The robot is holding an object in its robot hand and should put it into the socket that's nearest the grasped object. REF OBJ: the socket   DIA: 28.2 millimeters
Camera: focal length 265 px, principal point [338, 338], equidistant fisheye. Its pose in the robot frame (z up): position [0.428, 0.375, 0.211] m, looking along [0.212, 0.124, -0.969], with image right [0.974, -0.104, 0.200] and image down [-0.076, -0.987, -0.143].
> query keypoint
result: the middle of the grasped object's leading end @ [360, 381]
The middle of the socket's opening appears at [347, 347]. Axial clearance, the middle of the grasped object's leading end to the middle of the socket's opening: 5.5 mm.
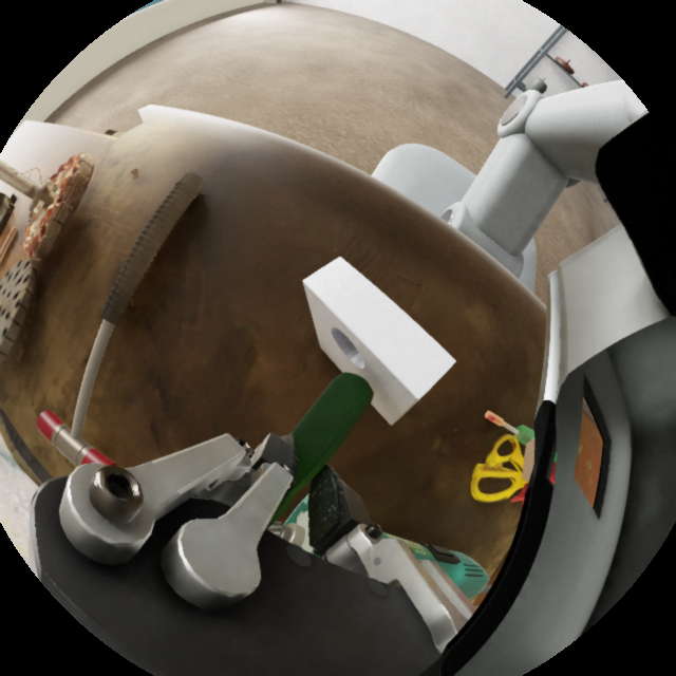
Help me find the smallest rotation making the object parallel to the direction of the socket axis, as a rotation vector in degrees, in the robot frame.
[7, -11, -10]
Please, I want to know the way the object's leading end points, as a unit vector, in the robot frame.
[0.73, 0.65, -0.21]
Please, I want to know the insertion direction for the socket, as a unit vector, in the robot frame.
[0.85, 0.53, 0.00]
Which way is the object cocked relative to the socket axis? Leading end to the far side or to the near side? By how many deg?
Far side, 11°
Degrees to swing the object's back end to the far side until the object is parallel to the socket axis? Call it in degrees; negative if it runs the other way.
11
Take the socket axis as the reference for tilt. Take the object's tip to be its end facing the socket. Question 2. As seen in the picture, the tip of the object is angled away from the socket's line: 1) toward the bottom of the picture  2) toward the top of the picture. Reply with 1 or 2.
2
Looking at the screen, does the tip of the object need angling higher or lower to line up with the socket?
Lower
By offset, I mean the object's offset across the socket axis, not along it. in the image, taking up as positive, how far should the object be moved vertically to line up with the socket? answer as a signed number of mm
+18.9 mm
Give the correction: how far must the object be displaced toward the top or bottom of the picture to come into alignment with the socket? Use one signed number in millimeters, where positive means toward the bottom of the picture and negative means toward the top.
-18.9 mm
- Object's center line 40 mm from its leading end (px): [315, 438]
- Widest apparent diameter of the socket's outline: 52 px
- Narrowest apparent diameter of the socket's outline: 13 px
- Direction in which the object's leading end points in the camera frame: [0.60, -0.67, 0.44]
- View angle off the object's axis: 68°
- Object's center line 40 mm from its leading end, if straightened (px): [303, 427]
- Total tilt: 16°
